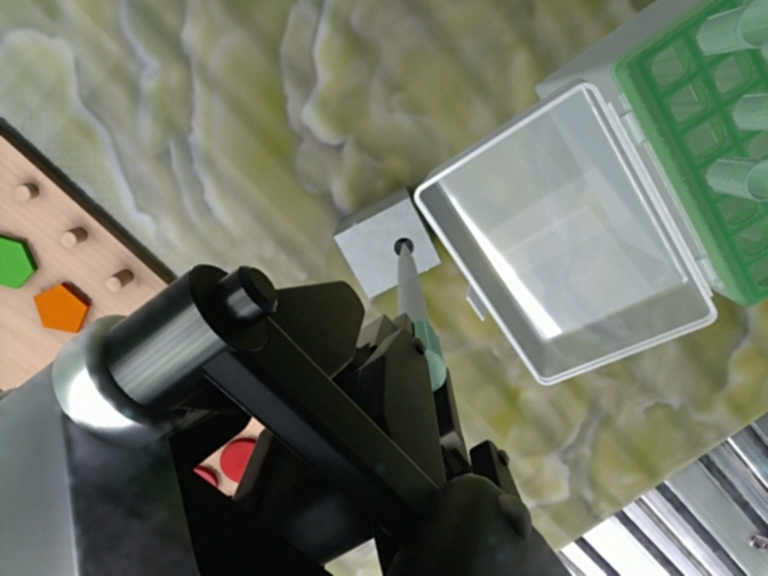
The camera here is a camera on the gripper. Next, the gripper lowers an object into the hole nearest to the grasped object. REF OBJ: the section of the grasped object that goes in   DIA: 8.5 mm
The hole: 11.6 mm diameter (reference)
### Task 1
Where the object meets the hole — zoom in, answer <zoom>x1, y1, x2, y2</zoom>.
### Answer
<zoom>350, 190, 450, 290</zoom>
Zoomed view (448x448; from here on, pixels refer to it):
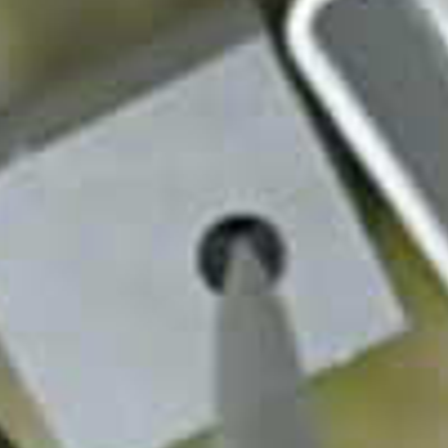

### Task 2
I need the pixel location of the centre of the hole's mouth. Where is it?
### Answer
(242, 257)

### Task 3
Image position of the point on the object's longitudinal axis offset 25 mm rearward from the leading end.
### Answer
(249, 299)

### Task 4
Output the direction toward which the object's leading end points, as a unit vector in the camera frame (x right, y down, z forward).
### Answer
[0.01, -0.32, 0.95]

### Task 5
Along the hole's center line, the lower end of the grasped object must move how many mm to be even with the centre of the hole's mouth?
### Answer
Can't tell exactly from nearly end-on: about 0 to 29 mm. A look from the side would help.

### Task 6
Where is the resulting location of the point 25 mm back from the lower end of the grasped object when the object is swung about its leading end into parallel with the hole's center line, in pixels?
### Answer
(251, 297)

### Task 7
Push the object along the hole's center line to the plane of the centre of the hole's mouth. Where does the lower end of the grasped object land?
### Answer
(241, 236)

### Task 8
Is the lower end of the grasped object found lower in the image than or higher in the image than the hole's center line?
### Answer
Higher

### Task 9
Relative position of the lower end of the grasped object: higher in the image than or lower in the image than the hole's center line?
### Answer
Higher

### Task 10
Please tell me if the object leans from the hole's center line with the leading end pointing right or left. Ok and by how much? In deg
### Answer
0.7° right
